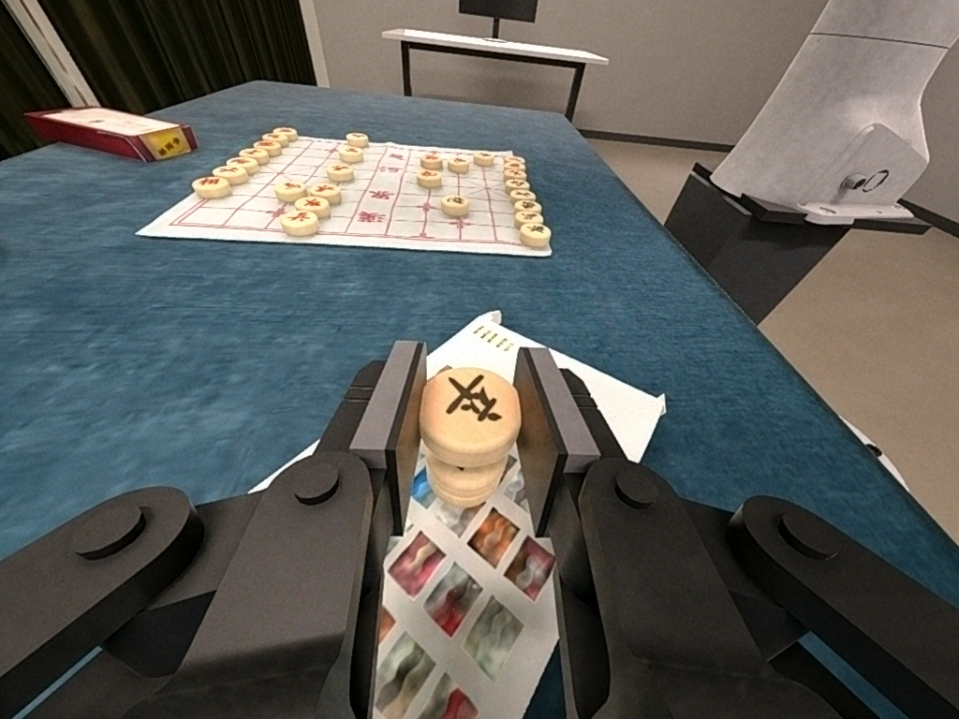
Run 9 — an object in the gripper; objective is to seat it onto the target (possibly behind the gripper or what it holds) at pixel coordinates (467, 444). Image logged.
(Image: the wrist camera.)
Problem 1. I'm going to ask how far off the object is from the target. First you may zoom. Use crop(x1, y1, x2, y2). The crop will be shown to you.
crop(360, 340, 560, 540)
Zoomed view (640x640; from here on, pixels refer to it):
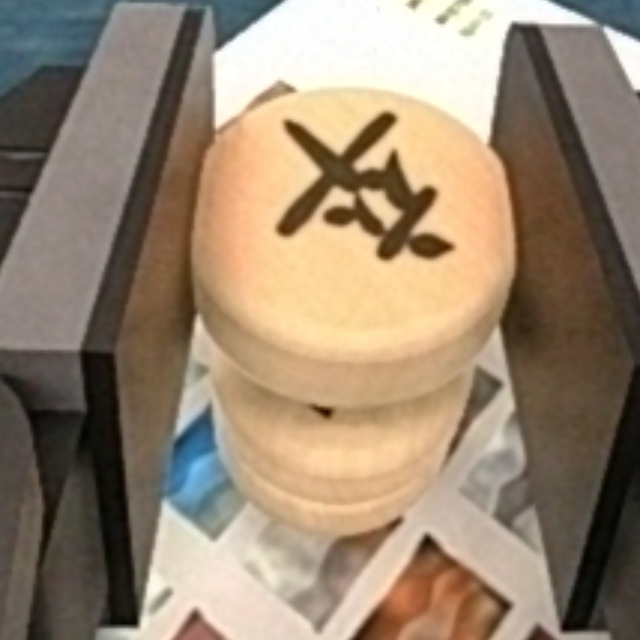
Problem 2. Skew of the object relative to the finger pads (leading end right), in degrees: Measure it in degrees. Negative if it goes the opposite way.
0
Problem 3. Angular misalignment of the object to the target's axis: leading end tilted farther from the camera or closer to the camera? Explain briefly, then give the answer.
Leading end at (349, 271)
10 mm back along its center line: (356, 193)
If it were straight, that would be at (357, 200)
The difference has a component of 6.7 px farther from the camera
At about 11.04 px/mm, that's 6.7 / 11.04 = 0.6 mm
Its tail end leans asin(0.6 / 10) = 3° that way, so its leading end points closer to the camera
Answer: closer
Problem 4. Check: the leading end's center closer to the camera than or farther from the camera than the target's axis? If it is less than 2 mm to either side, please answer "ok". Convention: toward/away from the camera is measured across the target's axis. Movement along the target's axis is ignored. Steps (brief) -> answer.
Leading end at (349, 271), target at (344, 334)
Gap along the axis ≈ 15.8 mm
Pushed straight on, it lands at (338, 361)
Its miss has a component of 27.6 px closer to the camera
Scale that way ≈ 9.86 px/mm
Offset = 27.6 / 9.86 = 2.8 mm
Answer: closer
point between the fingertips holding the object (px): (356, 162)
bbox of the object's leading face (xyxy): [190, 153, 503, 417]
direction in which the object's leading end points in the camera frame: [-0.08, 0.72, 0.69]
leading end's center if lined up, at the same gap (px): (355, 242)
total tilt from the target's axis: 4°
